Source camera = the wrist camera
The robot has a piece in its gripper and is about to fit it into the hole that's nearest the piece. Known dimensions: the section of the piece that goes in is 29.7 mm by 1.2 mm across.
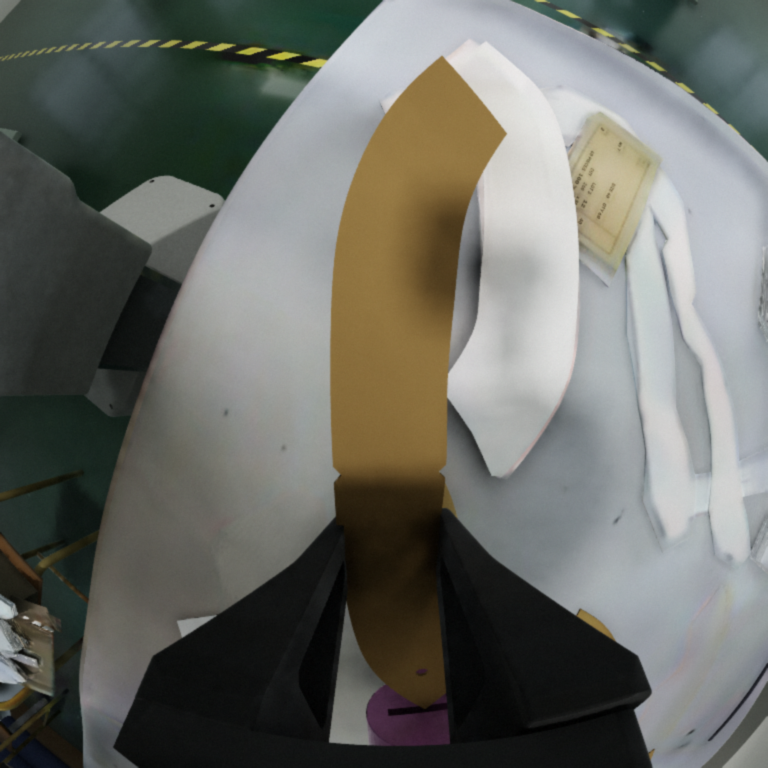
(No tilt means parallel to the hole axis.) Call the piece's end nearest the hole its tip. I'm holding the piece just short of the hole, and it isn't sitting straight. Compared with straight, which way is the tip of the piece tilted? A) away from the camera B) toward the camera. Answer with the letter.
A
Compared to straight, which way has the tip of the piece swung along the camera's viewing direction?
Away from the camera
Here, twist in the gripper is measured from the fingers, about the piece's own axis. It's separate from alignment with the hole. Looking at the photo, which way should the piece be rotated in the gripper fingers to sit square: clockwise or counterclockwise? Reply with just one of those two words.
clockwise
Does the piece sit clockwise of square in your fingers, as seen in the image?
No
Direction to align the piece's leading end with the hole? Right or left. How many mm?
Right, 0.5 mm
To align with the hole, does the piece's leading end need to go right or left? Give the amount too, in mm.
Right, 0.5 mm
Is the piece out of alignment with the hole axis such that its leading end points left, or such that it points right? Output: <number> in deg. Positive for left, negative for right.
2
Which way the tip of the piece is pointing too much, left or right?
It points too much to the left.
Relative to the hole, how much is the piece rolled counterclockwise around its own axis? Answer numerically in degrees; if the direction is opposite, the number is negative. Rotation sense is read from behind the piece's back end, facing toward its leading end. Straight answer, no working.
1
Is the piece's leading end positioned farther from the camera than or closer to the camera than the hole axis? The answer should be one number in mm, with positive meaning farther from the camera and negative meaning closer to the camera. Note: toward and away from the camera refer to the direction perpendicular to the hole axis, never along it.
-2.8
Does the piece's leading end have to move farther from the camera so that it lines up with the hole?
Yes
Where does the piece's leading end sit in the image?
(424, 708)
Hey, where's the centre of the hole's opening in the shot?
(425, 708)
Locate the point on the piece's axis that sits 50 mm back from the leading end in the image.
(433, 638)
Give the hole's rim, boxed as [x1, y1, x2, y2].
[387, 700, 463, 715]
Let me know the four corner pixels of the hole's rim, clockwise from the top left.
(387, 709), (461, 700), (463, 706), (388, 715)
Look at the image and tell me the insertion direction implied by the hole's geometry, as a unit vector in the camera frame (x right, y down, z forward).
[0.03, 1.00, -0.02]
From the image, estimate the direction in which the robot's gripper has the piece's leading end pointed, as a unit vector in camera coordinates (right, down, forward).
[0.00, 0.98, 0.18]
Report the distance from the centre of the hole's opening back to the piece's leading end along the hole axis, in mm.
3.5 mm
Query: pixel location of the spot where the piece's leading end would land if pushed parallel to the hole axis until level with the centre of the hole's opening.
(424, 713)
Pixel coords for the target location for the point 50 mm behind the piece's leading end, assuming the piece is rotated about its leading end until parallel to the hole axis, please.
(427, 622)
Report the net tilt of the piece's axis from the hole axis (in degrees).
11°
